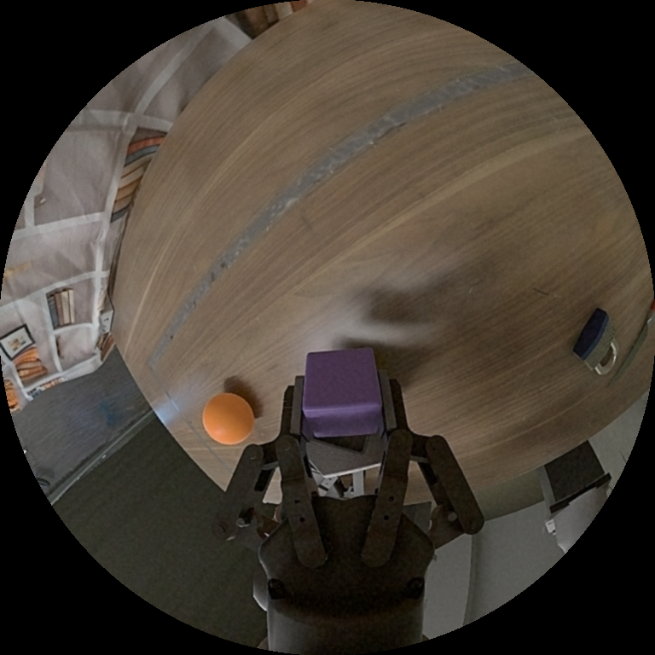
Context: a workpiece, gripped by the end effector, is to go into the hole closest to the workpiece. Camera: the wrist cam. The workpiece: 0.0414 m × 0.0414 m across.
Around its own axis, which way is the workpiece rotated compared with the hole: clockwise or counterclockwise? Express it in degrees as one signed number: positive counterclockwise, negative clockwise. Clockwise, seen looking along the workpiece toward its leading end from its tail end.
19.6
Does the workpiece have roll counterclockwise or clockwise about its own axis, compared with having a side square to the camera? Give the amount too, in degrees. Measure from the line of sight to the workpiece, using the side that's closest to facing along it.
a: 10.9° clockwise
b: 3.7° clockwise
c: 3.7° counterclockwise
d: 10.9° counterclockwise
b
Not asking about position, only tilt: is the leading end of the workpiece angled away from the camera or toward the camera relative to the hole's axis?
Toward
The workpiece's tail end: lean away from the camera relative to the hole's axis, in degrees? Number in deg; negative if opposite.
7.4
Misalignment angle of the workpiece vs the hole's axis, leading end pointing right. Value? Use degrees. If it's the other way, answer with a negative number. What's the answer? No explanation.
2.0
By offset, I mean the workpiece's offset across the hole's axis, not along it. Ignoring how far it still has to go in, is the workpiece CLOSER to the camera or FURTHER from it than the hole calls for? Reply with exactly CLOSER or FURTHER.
FURTHER
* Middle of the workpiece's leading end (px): (344, 409)
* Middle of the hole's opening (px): (342, 419)
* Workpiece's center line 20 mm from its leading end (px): (342, 395)
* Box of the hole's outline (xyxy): [306, 387, 376, 452]
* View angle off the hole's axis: 17.7°
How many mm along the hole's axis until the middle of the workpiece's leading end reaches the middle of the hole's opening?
Hard to tell from this far: probably 10 to 28 mm. A closer look would settle it.
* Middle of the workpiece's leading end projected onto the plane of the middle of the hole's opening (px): (344, 415)
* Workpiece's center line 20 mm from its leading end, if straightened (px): (344, 398)
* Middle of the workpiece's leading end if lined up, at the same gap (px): (342, 413)
